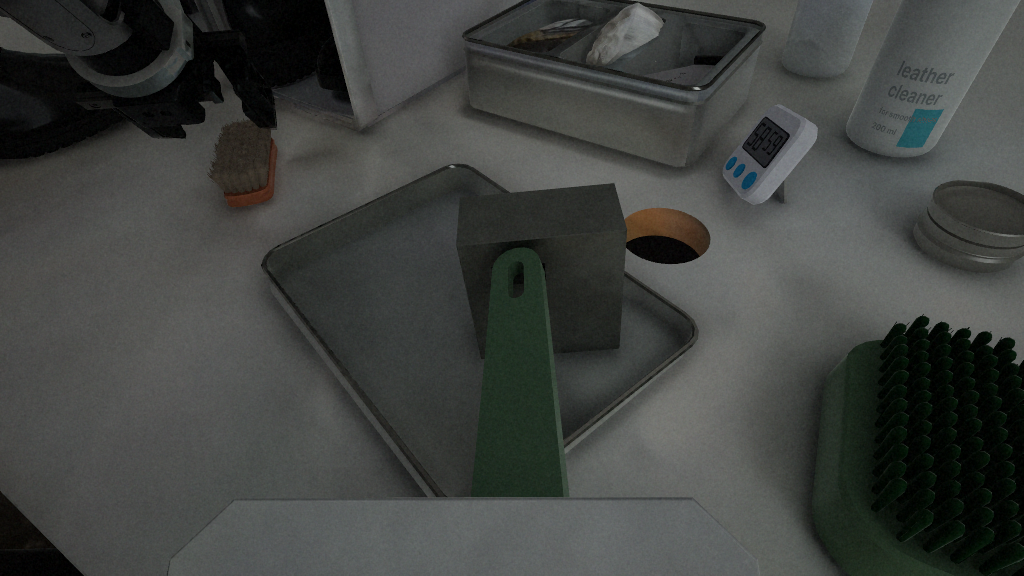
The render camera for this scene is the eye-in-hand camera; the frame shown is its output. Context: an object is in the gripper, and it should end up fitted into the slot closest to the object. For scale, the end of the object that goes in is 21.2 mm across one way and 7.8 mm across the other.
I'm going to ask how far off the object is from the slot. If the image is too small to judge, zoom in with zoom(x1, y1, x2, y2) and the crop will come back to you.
zoom(360, 170, 640, 450)
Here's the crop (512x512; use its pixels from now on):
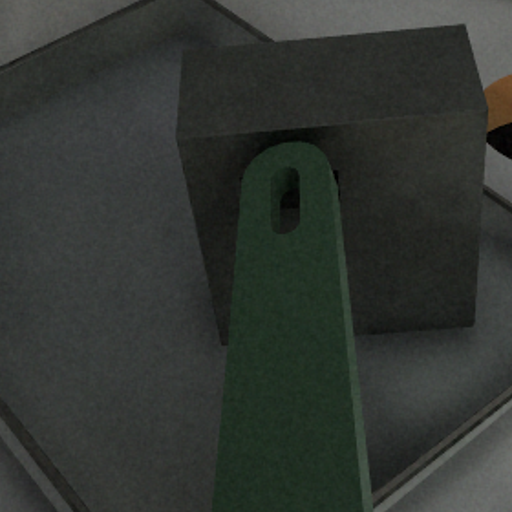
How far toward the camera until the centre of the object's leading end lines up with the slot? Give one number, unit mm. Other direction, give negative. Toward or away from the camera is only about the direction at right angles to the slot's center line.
-15
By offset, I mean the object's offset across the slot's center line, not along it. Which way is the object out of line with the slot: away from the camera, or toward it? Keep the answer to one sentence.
It is out of line toward the camera.
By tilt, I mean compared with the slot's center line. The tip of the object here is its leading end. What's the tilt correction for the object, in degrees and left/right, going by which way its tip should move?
2° left
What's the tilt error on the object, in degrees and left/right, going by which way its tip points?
2° right
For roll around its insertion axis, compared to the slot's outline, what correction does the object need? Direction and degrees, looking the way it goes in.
Clockwise 11°
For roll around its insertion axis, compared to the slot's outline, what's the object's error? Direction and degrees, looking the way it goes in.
Counterclockwise 11°
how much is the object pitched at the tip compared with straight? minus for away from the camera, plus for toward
+5°
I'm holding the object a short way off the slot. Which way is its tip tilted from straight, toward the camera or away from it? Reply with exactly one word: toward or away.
toward
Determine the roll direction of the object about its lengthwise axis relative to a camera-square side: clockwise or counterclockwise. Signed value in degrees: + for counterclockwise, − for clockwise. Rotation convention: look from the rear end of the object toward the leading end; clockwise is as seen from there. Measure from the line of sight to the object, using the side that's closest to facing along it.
16
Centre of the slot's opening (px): (288, 191)
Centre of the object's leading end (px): (289, 153)
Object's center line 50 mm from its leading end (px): (290, 327)
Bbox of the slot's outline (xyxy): [234, 169, 340, 213]
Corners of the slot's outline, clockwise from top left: (234, 178), (338, 169), (340, 204), (240, 213)
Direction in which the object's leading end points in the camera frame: [0.00, -0.76, 0.65]
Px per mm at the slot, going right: 4.0
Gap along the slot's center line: 2 mm
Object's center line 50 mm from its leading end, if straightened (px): (296, 314)
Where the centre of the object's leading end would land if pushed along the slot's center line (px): (289, 147)
